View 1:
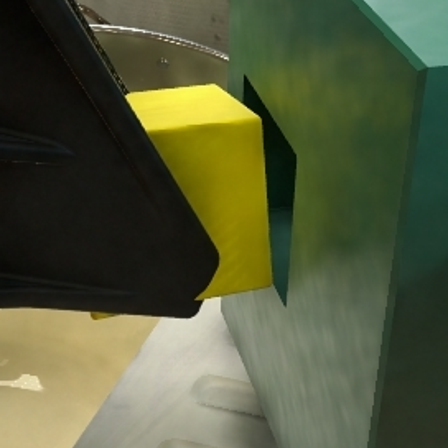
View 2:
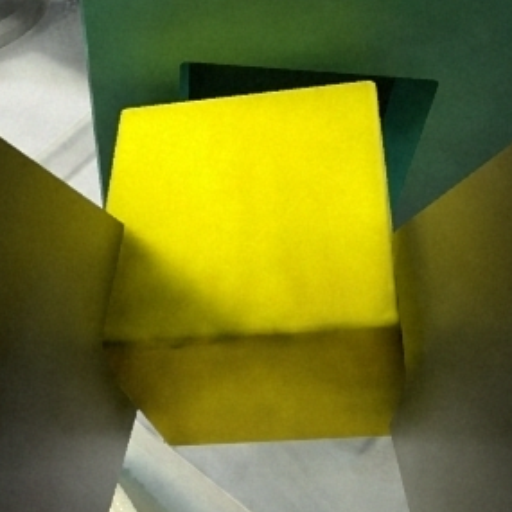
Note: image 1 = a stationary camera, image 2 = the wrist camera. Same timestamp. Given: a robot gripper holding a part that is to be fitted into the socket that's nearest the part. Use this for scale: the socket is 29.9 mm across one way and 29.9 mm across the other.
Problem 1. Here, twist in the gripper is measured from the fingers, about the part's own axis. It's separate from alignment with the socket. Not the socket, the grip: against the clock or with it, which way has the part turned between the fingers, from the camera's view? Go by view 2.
against
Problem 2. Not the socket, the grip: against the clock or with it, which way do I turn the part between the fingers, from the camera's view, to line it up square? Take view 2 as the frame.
with
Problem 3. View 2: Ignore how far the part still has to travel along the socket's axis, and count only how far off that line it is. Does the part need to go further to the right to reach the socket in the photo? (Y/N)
Y
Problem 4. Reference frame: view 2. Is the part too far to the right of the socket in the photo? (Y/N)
N
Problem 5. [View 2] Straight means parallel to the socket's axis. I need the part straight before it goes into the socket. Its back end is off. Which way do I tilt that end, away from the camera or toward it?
Toward the camera.
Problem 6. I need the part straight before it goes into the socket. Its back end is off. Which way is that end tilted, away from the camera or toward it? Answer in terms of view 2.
Away from the camera.
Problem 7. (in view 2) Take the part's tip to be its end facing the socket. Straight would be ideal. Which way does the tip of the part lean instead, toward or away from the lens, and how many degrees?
Toward the lens, 2°
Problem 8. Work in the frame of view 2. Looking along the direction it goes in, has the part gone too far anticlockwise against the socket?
Yes
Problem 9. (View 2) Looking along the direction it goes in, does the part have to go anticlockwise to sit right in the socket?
No
